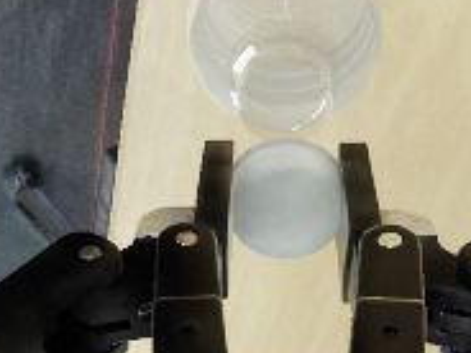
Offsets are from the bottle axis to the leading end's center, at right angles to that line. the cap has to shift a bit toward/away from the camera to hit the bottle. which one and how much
toward, 10.9 mm
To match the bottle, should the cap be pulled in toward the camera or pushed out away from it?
Pulled in
